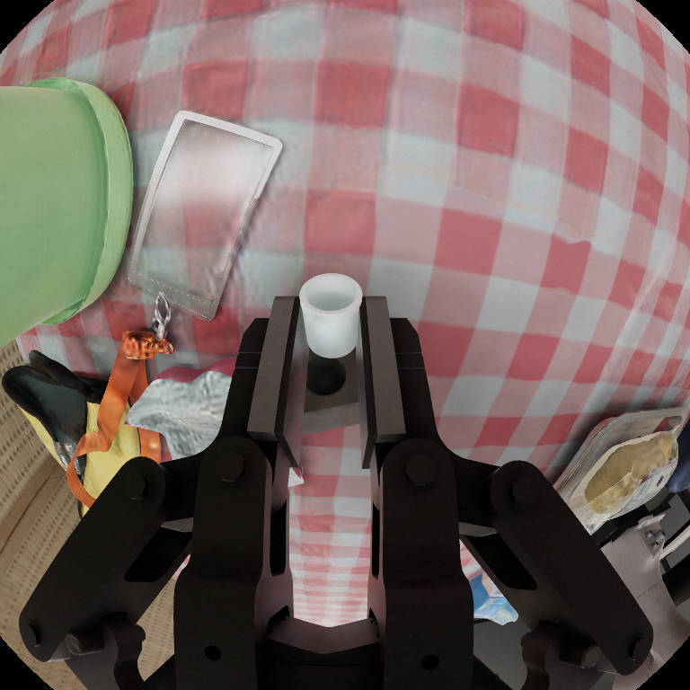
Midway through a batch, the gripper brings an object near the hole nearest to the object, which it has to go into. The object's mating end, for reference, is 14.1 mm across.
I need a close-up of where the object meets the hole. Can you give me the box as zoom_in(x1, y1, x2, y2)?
zoom_in(230, 240, 430, 440)
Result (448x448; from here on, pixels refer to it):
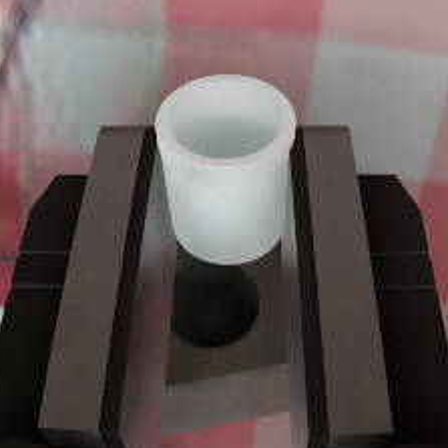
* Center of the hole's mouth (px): x=211, y=302
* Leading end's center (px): x=229, y=222
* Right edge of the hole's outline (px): x=259, y=297
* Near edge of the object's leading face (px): x=234, y=268
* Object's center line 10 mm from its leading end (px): x=227, y=166
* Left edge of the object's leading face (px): x=172, y=227
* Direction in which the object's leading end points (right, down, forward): [-0.01, 0.61, 0.79]
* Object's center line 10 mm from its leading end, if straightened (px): x=226, y=175
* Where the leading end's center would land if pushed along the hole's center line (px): x=235, y=313
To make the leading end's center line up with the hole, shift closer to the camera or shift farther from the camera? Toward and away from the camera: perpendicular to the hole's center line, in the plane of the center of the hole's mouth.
Farther
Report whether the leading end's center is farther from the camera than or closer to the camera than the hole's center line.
Closer
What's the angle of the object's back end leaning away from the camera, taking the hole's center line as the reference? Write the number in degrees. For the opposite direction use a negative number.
7
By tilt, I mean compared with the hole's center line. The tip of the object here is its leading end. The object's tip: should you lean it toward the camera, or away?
away
